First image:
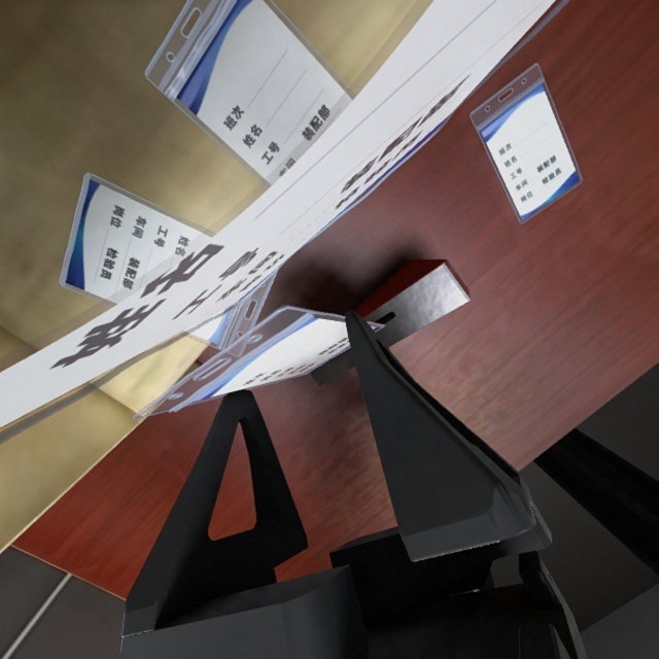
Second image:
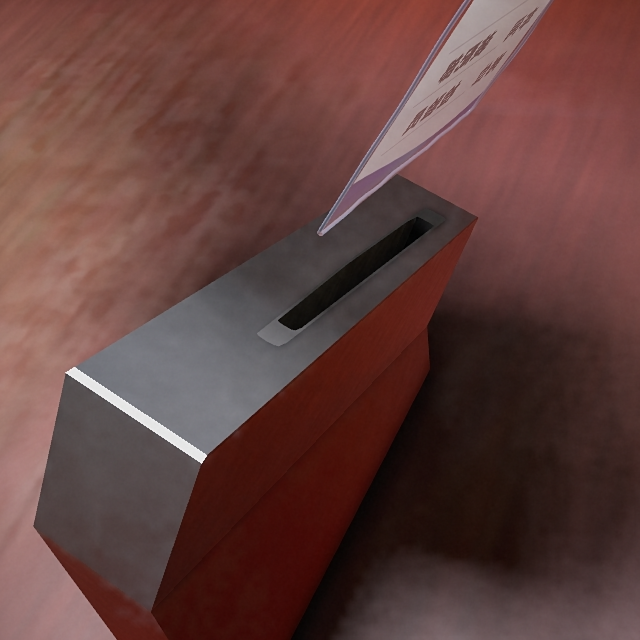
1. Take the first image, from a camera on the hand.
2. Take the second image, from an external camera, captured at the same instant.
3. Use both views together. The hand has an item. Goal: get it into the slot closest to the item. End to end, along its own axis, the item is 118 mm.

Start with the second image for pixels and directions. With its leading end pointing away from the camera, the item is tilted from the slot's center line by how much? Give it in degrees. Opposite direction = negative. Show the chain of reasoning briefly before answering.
If it were straight, the item would be seen about 68° from end-on
It's seen about 53° from end-on
Its back end leans 68 - 53 = 15° toward the camera, so its leading end points away from the camera
Final answer: 15

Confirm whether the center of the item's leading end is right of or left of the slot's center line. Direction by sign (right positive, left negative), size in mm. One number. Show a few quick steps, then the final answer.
Leading end at (400, 168), slot at (364, 265)
Gap along the axis ≈ 26.0 mm
Pushed straight in, it lands at (361, 264)
Its miss has a component of 2.9 px left
Scale that way ≈ 4.23 px/mm
Offset = 2.9 / 4.23 = 0.7 mm
Final answer: -0.7
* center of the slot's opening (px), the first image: (354, 339)
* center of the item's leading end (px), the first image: (342, 351)
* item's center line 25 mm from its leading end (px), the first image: (327, 353)
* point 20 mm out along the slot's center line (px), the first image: (345, 348)
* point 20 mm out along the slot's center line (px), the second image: (394, 192)
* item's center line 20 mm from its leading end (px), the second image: (446, 103)
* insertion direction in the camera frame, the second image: [-0.31, 0.78, 0.54]
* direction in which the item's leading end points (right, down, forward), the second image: [-0.40, 0.55, 0.74]
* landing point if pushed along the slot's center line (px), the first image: (355, 339)

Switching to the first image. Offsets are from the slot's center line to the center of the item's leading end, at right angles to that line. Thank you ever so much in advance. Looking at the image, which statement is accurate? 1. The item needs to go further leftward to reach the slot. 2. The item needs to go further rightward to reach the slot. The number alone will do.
1

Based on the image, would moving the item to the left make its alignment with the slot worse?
No

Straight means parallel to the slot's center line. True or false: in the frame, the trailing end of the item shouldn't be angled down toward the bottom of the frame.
False
